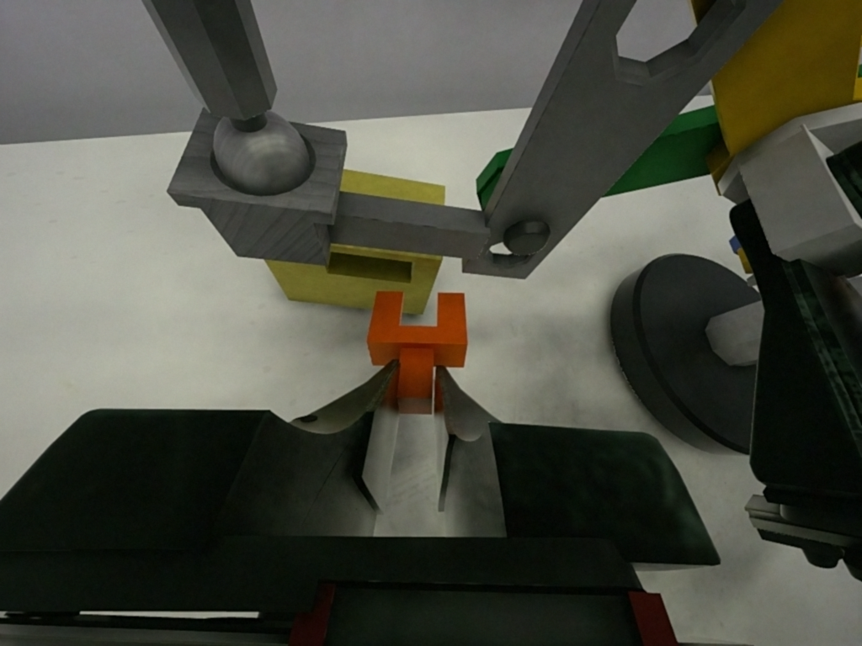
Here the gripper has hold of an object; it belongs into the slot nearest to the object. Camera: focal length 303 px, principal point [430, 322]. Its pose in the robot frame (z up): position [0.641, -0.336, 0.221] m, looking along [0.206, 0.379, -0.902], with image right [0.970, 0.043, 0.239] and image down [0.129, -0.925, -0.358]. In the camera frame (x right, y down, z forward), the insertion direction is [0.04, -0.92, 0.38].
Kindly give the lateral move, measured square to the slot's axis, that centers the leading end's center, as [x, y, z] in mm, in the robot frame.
[-31.5, 0.0, -3.3]
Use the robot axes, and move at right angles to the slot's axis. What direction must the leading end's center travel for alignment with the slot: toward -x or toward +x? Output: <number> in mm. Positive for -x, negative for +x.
31.5
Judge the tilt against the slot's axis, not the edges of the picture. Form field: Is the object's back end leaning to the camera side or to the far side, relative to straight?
The back end leans 18° to the camera side.
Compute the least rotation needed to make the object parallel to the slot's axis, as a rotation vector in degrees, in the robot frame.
[18, 0, 4]
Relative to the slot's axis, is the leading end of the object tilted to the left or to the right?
right
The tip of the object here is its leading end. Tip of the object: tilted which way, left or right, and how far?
2° to the right
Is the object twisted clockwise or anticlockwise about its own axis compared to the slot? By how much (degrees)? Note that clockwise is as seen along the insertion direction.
10° anticlockwise
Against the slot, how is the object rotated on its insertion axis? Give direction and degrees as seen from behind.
Anticlockwise 10°
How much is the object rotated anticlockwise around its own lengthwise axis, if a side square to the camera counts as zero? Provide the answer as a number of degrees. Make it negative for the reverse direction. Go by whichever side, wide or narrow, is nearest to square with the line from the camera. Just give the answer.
4
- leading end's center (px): [420, 304]
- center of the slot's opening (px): [369, 268]
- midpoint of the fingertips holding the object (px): [416, 361]
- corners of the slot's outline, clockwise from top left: [320, 250], [415, 262], [410, 283], [327, 273]
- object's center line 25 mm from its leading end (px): [418, 339]
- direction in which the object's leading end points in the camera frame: [0.03, -0.76, 0.65]
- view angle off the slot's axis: 59°
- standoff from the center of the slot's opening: 20.4 mm
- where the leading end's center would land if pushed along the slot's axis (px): [422, 274]
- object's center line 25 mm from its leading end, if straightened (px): [418, 346]
